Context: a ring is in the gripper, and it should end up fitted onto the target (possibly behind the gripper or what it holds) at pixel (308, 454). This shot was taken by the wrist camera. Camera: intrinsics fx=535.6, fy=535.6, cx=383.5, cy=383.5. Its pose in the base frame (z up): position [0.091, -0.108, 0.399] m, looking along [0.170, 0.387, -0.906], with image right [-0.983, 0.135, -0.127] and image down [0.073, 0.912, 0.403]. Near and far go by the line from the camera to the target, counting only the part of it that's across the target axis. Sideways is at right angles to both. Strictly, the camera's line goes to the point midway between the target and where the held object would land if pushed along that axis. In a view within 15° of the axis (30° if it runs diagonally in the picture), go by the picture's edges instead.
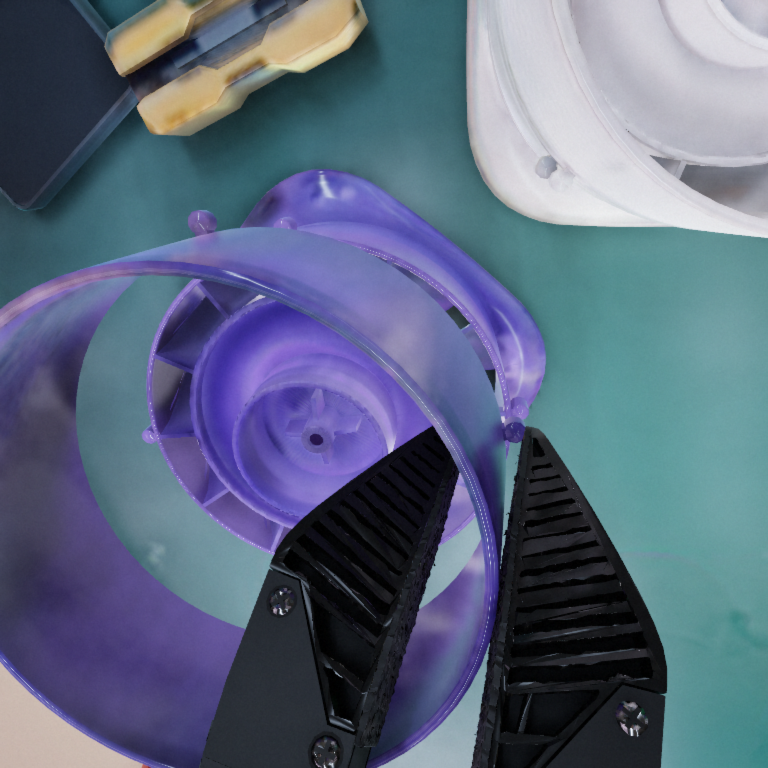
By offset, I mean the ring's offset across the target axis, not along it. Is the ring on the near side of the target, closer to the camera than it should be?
Yes
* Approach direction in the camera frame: [0.13, -0.40, 0.91]
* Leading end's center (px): (276, 460)
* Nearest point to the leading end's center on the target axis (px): (295, 481)

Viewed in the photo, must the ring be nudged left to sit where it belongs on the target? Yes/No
No

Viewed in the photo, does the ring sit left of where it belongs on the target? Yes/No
Yes

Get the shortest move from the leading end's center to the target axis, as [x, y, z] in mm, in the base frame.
[-4.2, 7.2, 0.0]

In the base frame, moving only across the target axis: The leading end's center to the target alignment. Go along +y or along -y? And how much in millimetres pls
+y, 7.2 mm

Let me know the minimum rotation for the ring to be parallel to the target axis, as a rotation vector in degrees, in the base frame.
[-7, 0, 0]
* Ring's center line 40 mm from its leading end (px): (214, 541)

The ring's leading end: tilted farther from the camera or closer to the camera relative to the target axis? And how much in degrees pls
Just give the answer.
Farther, 6°
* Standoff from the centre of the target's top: 14.7 mm

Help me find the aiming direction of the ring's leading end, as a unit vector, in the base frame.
[0.00, 0.12, -0.99]

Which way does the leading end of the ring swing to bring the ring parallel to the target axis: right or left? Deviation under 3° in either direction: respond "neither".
Left

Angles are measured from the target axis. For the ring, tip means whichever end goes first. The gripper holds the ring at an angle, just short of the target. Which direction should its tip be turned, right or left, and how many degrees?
Left, 4 degrees
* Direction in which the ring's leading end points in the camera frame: [0.14, -0.29, 0.95]
